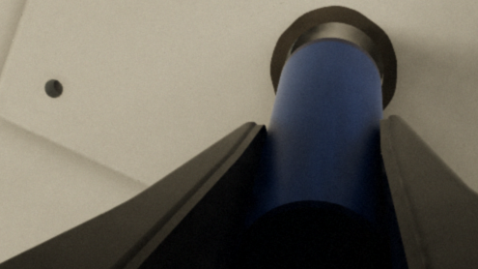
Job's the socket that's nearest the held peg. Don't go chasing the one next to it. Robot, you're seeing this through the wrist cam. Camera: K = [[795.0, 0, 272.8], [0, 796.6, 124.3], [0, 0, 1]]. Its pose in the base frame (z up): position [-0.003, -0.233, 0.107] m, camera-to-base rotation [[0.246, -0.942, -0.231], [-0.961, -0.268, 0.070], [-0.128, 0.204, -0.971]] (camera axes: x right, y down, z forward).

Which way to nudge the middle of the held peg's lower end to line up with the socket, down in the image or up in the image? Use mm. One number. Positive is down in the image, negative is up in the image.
-0.5

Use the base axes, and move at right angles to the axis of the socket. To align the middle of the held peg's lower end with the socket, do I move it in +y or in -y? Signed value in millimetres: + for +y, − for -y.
0.2

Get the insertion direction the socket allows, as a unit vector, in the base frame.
[0.00, 0.00, -1.00]

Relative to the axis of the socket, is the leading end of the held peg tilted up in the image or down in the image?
up

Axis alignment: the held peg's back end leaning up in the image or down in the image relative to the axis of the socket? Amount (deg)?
13.6° down

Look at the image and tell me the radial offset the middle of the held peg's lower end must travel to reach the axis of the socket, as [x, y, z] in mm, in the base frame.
[0.4, 0.2, 0.0]

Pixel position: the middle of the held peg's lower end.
(330, 84)

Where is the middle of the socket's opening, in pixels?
(333, 72)

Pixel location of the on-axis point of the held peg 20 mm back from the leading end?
(324, 139)

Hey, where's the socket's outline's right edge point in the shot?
(384, 73)

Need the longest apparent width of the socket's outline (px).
100

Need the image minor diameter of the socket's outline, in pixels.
98

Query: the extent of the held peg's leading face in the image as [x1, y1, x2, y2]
[280, 36, 381, 129]

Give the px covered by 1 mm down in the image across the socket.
5.8

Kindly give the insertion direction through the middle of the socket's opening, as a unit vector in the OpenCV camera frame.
[0.13, -0.20, 0.97]

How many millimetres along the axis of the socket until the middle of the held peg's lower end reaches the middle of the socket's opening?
Can't tell exactly from nearly end-on: roughly 6 to 21 mm. A side view would help.

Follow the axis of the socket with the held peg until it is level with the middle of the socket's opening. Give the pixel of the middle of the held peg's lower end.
(333, 75)
